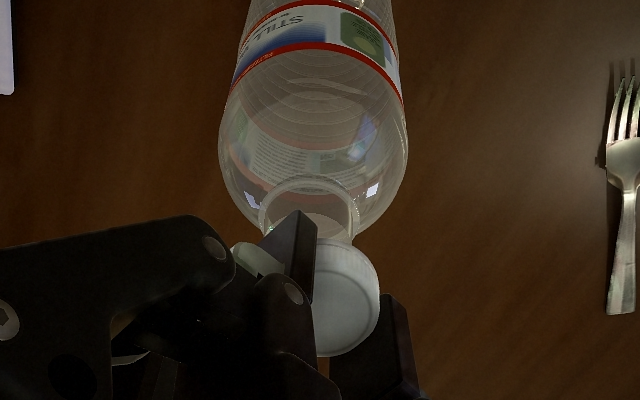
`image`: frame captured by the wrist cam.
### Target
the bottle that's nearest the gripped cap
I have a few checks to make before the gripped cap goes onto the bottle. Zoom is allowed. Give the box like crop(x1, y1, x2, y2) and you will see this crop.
crop(220, 150, 460, 390)
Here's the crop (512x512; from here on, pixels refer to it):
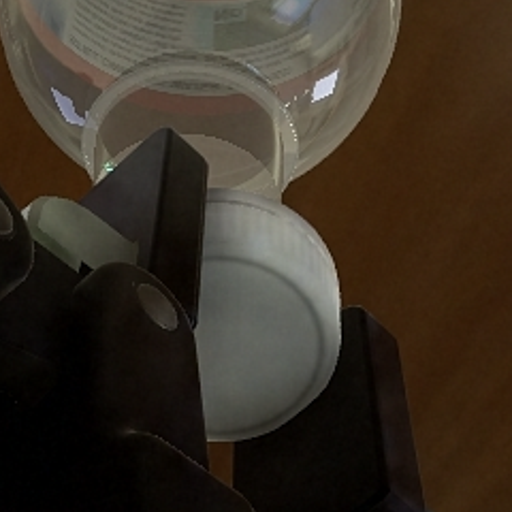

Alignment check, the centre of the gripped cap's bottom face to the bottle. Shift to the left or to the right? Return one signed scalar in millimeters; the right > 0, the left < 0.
-4.5

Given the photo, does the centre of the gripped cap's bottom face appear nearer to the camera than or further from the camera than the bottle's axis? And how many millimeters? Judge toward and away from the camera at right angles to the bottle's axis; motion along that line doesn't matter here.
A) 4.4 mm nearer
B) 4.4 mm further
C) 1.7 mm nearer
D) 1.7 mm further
C

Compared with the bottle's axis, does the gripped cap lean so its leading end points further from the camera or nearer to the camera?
further

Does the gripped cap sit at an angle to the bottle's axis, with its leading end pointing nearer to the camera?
no
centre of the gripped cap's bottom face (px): [218, 292]
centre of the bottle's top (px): [186, 205]
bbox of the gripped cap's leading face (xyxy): [99, 186, 338, 391]
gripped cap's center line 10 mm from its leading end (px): [217, 339]
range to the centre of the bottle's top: 18.5 cm
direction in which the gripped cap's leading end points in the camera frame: [0.02, -0.41, 0.91]
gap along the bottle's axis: 16.8 mm
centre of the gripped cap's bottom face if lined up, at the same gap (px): [180, 300]
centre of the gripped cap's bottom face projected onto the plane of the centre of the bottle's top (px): [221, 197]
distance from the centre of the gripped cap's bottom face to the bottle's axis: 4.8 mm
